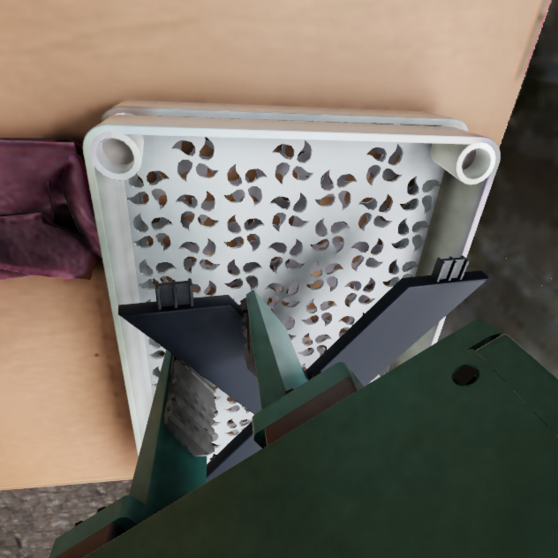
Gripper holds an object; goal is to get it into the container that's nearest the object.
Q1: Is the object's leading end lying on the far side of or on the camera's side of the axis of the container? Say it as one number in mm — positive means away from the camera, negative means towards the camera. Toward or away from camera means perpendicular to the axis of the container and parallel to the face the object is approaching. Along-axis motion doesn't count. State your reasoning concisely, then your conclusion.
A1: Leading end at [298, 403], container at [283, 388]
Gap along the axis ≈ 23.5 mm
Pushed straight in, it lands at [290, 371]
Its miss has a component of 14.8 px towards the camera
Scale that way ≈ 1.23 px/mm
Offset = 14.8 / 1.23 = 12.0 mm
So: -12.0

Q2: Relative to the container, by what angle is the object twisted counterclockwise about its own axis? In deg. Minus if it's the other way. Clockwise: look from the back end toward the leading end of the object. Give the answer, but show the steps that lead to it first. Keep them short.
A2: Across its leading end, its midline runs from [142, 429] to [430, 382]
Matched to the container, that would run from [142, 429] to [430, 382]
So it's rolled about 0°
So: 0

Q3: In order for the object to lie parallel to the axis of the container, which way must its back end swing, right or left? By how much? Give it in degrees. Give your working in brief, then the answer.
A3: Leading end at [298, 403]
10 mm back along its center line: [304, 420]
If it were straight, that would be at [302, 419]
The difference has a component of 1.8 px right
At about 2.01 px/mm, that's 1.8 / 2.01 = 0.9 mm
Its back end leans asin(0.9 / 10) = 5° that way, so its leading end points left
So: left, 5°

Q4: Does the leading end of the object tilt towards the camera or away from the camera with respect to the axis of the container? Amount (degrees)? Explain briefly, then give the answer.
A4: If it were straight, the object would be seen about 50° from end-on
It's seen about 56° from end-on
Its back end leans 56 - 50 = 6° away from the camera, so its leading end points towards the camera
So: towards, 6°

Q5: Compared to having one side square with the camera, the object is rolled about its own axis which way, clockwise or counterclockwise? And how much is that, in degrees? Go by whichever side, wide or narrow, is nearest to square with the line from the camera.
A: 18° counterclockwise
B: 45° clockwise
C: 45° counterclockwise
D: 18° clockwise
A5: D

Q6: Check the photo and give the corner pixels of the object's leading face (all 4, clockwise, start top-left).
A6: [114, 281], [487, 251], [393, 466], [159, 516]

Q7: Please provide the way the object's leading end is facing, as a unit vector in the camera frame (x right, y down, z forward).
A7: [-0.25, -0.59, 0.77]

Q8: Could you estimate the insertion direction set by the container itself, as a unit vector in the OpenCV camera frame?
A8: [-0.14, -0.54, 0.83]
